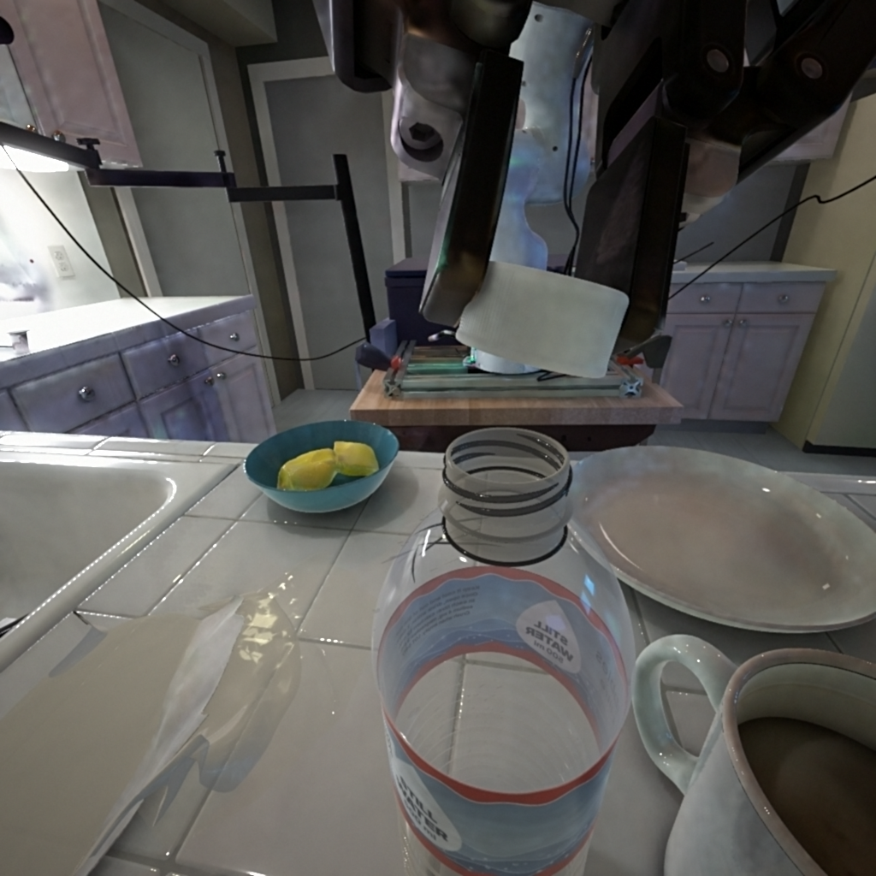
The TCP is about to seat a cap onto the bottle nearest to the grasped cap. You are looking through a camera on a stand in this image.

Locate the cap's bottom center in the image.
[528, 355]

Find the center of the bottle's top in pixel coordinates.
[506, 452]

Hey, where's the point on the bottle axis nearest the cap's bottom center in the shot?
[511, 353]

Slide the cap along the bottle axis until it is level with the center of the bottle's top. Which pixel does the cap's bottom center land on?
[521, 455]

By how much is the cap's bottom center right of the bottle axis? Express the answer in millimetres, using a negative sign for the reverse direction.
3

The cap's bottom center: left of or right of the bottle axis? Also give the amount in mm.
3 mm right

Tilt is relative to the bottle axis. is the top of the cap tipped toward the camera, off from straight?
no

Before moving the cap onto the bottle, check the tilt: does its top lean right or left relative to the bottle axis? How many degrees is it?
13 degrees right

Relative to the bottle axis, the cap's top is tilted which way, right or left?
Right

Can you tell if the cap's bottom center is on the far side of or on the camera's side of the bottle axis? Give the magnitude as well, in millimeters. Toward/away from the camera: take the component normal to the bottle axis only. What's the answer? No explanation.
1 mm to the camera's side
